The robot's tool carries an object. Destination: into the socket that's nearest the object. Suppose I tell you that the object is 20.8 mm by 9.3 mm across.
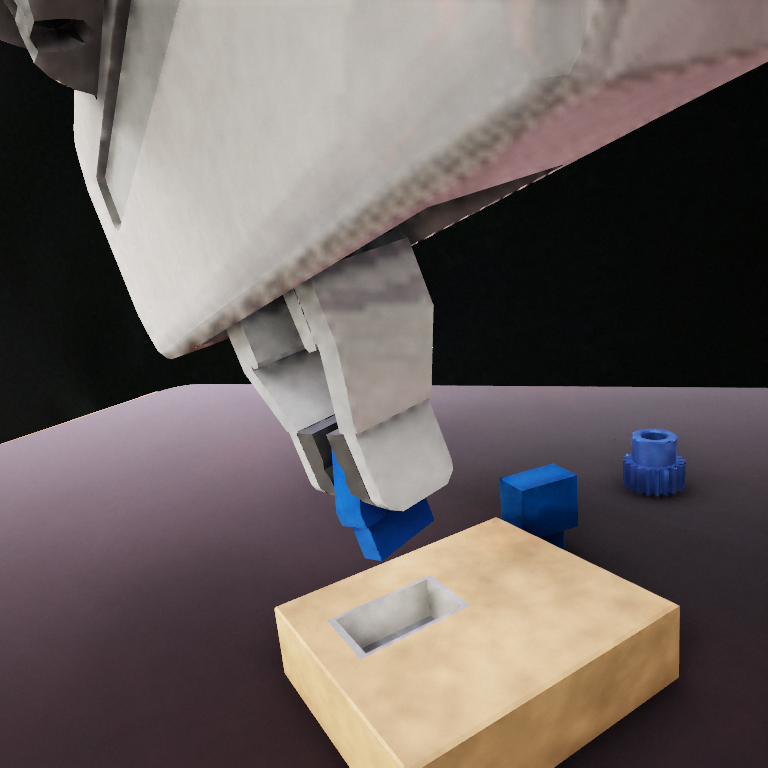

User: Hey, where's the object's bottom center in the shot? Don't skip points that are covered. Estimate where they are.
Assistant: [400, 538]

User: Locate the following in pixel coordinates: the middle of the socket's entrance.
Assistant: [399, 612]

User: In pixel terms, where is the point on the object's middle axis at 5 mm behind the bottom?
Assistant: [392, 518]

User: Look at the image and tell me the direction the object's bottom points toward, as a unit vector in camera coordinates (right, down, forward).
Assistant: [0.36, 0.92, 0.13]

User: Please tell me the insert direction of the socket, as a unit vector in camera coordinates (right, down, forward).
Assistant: [0.10, 0.97, 0.22]

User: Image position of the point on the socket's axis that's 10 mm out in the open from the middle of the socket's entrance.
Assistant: [394, 573]

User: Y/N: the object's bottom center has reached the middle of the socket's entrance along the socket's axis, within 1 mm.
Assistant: no

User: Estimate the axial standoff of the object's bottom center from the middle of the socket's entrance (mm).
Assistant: 17

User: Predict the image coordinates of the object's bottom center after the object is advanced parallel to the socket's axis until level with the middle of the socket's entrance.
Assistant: [407, 607]

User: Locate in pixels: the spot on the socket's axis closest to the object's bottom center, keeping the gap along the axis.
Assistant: [391, 543]

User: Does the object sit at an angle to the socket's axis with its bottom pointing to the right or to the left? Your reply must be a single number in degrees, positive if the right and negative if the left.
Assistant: 15

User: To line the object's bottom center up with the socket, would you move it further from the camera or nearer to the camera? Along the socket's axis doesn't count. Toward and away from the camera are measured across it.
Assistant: nearer

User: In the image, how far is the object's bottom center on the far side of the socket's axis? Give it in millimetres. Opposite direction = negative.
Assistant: 2

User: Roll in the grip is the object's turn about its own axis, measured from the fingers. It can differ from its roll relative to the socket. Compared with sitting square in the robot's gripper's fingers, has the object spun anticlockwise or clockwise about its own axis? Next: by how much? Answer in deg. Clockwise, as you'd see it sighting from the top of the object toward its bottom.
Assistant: 12° anticlockwise

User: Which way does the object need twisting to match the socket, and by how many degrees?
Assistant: Clockwise, 12°

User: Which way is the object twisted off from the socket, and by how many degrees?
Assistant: Counterclockwise, 12°

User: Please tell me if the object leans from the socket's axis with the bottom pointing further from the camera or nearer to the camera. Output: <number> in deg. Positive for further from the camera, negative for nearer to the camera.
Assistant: -5

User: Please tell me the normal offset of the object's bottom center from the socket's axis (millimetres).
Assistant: 3
